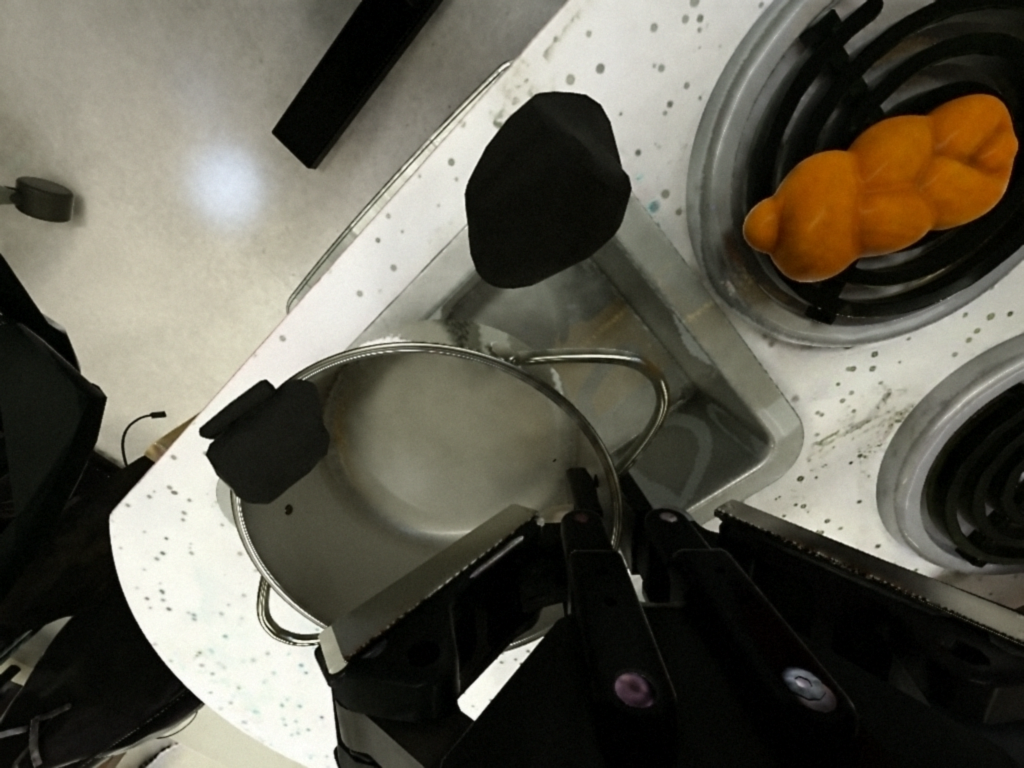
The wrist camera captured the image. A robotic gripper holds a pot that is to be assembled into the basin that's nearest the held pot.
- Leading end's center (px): (453, 437)
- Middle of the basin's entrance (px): (495, 479)
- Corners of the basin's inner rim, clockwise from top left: (232, 504), (570, 175), (785, 451), (452, 657)
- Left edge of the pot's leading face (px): (341, 419)
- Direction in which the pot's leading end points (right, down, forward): [0.01, -0.38, 0.92]
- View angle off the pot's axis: 31°
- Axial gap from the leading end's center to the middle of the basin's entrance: 2.9 mm
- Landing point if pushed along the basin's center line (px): (454, 434)
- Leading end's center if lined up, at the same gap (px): (495, 482)
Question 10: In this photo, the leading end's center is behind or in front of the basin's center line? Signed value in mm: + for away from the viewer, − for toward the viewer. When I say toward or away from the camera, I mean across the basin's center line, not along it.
-21.3
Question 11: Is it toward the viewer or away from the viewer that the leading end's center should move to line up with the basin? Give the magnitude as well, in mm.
Away, 21.3 mm
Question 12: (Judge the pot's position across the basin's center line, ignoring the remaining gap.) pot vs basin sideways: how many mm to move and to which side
23.4 mm, right
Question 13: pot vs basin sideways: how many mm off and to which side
23.4 mm, left
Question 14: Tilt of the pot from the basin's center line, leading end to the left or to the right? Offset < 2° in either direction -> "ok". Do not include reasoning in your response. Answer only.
ok
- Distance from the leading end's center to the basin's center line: 31.6 mm
